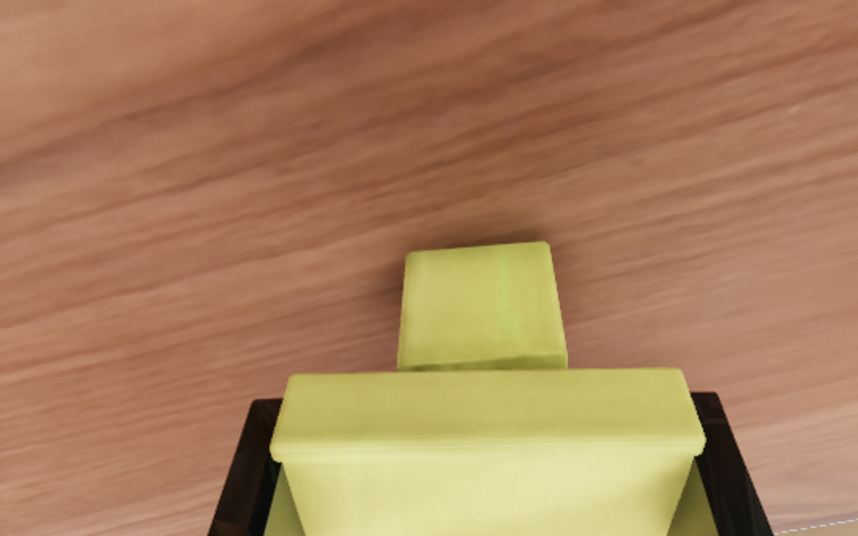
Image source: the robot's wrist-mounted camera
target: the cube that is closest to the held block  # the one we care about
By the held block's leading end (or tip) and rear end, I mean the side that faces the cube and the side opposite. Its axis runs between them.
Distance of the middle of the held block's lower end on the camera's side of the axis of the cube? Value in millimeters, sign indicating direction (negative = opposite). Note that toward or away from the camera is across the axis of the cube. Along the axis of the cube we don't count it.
5.0
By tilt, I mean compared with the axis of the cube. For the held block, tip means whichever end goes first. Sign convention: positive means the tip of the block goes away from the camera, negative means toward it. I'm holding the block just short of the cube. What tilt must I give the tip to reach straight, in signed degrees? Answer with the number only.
-4
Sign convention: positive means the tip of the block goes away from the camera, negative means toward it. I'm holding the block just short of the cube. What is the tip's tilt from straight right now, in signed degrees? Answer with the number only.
4
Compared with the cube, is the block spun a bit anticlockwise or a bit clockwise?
clockwise
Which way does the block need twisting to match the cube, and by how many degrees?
Counterclockwise, 5°
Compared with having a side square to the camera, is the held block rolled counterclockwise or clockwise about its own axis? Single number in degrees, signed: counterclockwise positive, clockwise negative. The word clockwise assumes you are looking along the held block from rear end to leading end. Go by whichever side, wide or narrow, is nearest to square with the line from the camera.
-1
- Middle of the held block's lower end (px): (487, 426)
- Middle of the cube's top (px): (487, 412)
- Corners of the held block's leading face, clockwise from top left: (288, 369), (682, 363), (651, 474), (319, 481)
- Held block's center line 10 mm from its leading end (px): (488, 477)
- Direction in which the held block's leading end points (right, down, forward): [-0.03, -0.64, 0.77]
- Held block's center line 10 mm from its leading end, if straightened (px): (488, 480)
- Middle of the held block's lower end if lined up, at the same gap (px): (488, 443)
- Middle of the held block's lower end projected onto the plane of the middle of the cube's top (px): (486, 395)
